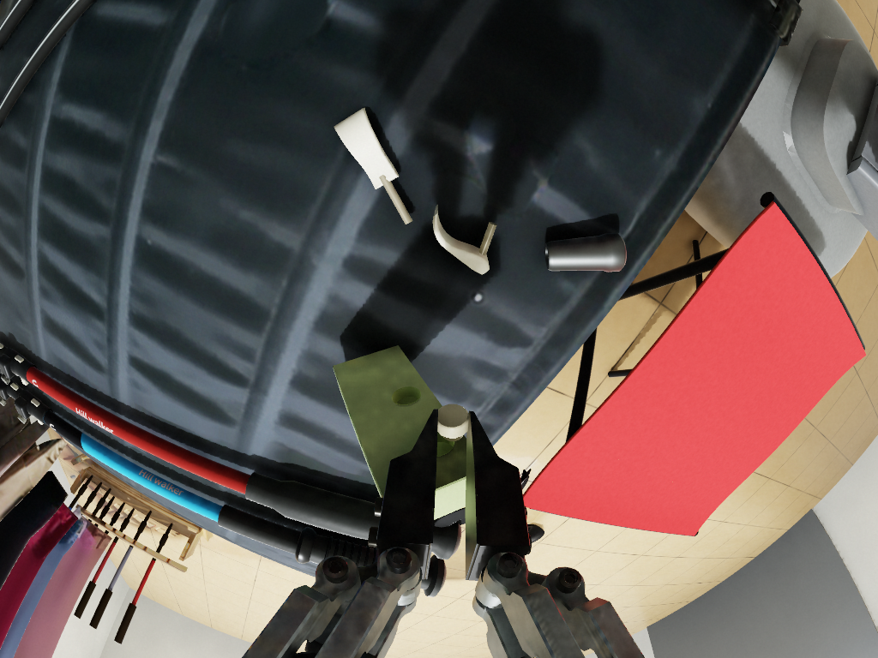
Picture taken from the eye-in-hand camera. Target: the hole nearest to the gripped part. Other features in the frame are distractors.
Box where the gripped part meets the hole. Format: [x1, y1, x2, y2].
[390, 360, 510, 480]
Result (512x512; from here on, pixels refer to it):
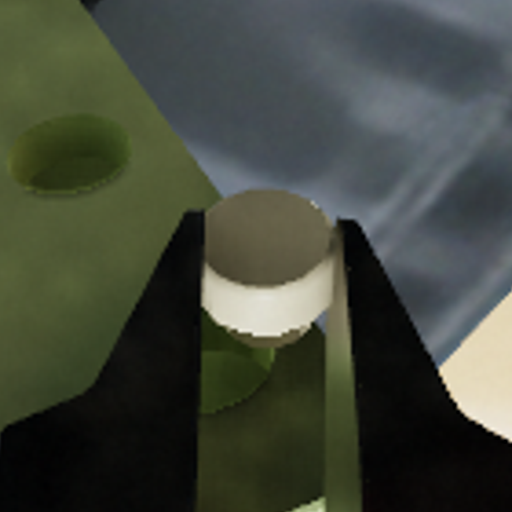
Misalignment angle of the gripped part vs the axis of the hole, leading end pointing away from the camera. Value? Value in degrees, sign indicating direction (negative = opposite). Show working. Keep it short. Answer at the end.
Leading end at [267, 311]
10 mm back along its center line: [264, 236]
If it were straight, that would be at [256, 224]
The difference has a component of 12.0 px nearer to the camera
At about 8.07 px/mm, that's 12.0 / 8.07 = 1.5 mm
Its tail end leans asin(1.5 / 10) = 9° that way, so its leading end points further from the camera
So: 9
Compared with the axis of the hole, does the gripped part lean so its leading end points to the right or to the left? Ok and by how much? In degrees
3 degrees left
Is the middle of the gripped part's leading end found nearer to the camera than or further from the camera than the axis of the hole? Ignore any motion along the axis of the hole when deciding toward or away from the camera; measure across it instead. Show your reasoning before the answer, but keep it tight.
Leading end at [267, 311], hole at [198, 357]
Gap along the axis ≈ 5.6 mm
Pushed straight in, it lands at [273, 356]
Its miss has a component of 9.6 px nearer to the camera
Scale that way ≈ 8.03 px/mm
Offset = 9.6 / 8.03 = 1.2 mm
So: Nearer
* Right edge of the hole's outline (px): [274, 346]
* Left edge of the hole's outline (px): [121, 368]
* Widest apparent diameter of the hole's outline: 151 px
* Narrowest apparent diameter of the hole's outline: 107 px
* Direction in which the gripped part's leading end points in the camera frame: [0.06, 0.80, 0.60]
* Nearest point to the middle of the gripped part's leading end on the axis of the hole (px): [190, 313]
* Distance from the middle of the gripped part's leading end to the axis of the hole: 6.7 mm
